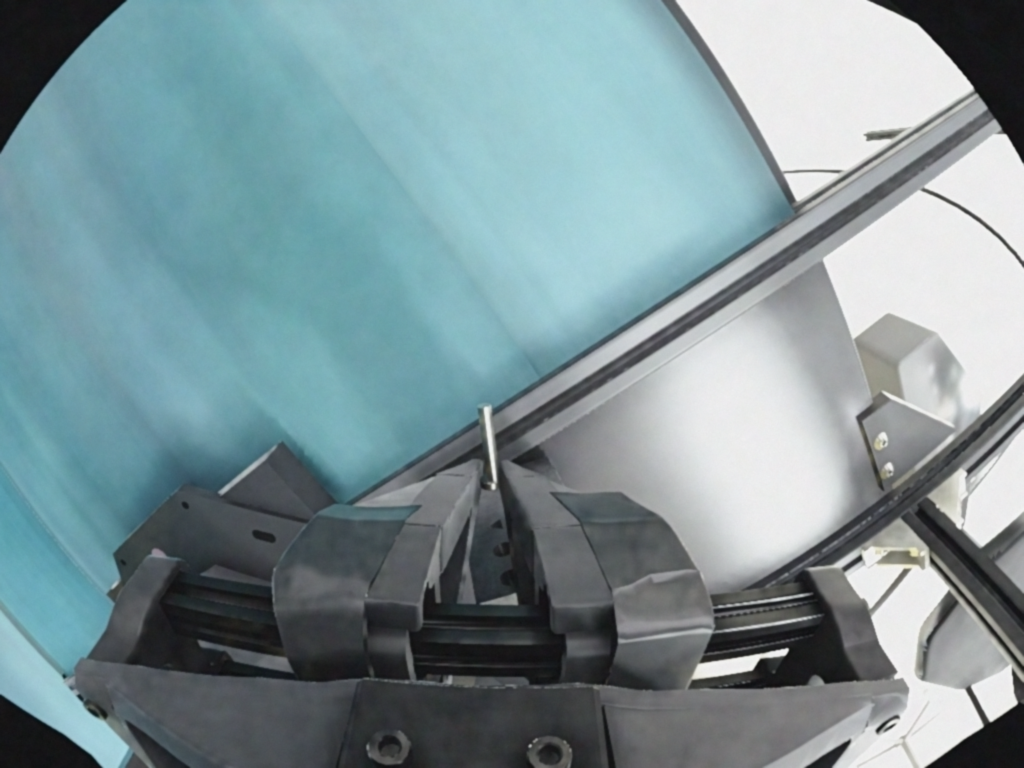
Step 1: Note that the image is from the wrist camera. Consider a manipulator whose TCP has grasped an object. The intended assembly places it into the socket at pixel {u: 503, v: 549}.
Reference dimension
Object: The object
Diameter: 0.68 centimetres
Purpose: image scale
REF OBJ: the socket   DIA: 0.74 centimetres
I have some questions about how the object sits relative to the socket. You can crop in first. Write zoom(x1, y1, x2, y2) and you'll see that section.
zoom(400, 390, 610, 600)
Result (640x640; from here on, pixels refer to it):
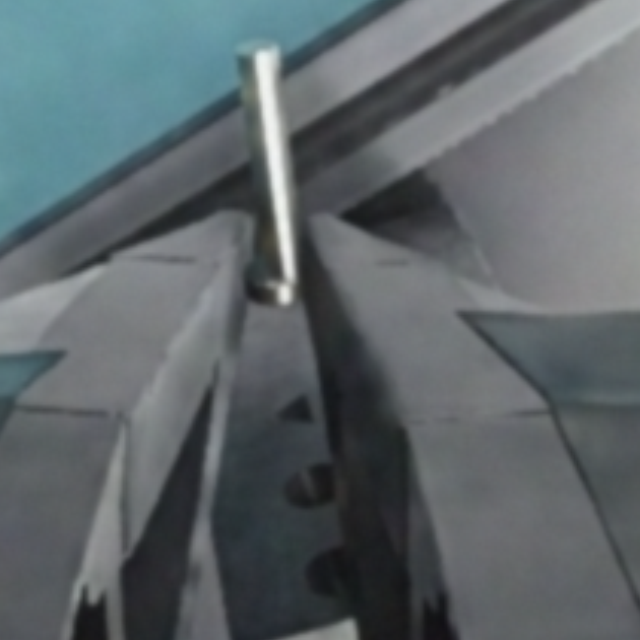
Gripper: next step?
Tilt the object's rear end 8° to the left, pivoting on its leading end. Move the object 2.7 mm to the left and 6.1 mm nearer to the camera. Then push it straight in.
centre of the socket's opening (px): (314, 485)
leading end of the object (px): (277, 291)
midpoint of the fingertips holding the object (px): (277, 238)
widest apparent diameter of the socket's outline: 68 px
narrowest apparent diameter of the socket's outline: 40 px
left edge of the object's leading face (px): (245, 297)
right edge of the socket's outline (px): (347, 475)
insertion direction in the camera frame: [0.24, 0.91, 0.34]
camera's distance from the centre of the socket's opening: 17.0 cm
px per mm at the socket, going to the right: 9.1
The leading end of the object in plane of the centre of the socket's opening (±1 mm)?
no
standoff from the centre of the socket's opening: 21.6 mm
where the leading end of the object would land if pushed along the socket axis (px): (327, 447)
